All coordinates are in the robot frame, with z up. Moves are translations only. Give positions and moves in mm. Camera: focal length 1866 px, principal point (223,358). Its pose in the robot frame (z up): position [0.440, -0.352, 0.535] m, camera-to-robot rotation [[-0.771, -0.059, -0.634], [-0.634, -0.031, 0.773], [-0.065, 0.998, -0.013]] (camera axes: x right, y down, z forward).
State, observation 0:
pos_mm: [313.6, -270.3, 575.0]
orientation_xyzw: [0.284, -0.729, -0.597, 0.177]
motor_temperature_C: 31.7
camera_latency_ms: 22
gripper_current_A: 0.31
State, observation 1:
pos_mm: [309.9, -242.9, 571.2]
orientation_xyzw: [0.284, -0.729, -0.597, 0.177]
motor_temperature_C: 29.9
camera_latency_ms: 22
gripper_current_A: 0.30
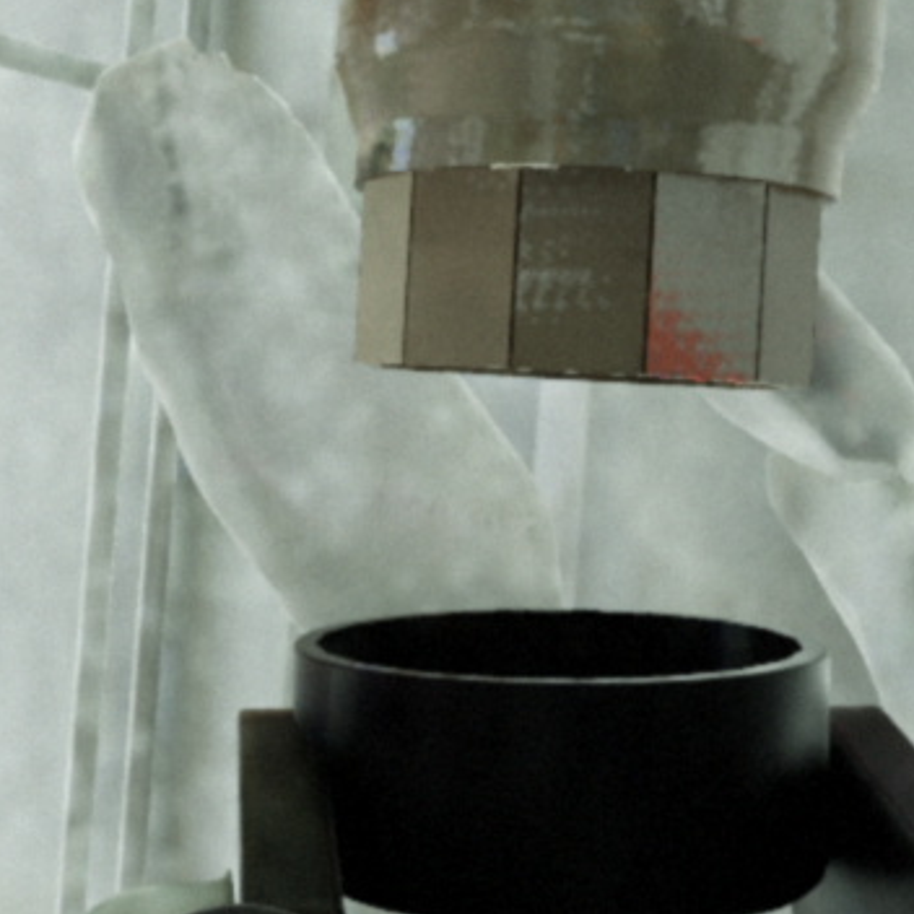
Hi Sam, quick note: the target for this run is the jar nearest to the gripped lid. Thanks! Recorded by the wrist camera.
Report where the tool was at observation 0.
[313.6, -270.3, 575.0]

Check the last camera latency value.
22 ms

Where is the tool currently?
[309.9, -242.9, 571.2]
